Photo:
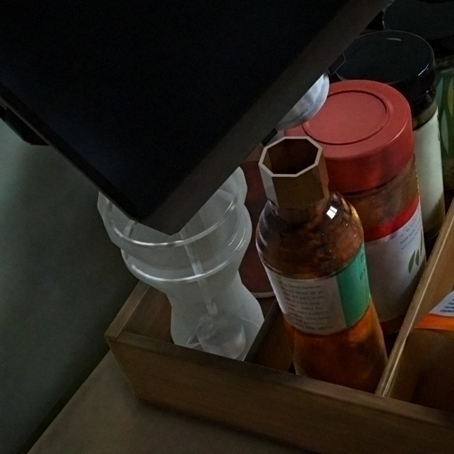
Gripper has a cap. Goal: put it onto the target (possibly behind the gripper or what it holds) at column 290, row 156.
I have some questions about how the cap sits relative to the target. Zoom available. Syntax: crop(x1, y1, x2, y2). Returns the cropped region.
crop(200, 70, 400, 270)
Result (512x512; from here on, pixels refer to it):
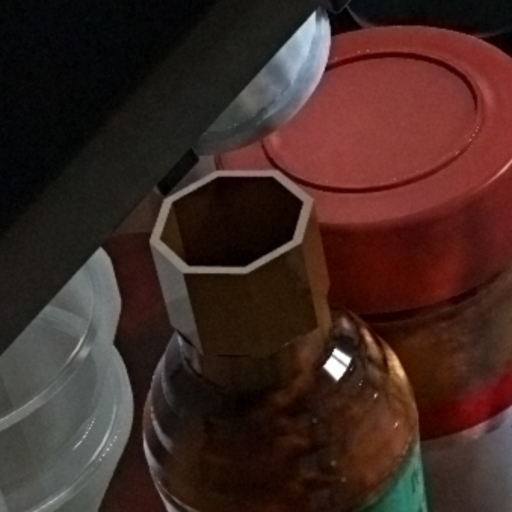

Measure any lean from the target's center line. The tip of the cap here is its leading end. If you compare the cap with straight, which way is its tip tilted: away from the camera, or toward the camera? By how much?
Away from the camera, 16 degrees

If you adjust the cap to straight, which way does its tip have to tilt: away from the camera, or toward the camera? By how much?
Toward the camera, 16 degrees

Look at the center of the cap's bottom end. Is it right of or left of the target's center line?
right

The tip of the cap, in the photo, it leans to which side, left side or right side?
right

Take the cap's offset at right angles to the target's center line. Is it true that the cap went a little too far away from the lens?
No
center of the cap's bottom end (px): (226,61)
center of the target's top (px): (231,220)
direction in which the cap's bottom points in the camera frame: [0.42, 0.42, 0.80]

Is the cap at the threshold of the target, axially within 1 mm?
no
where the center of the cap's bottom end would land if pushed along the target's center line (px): (262,230)
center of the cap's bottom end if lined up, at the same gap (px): (193,53)
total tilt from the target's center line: 21 degrees
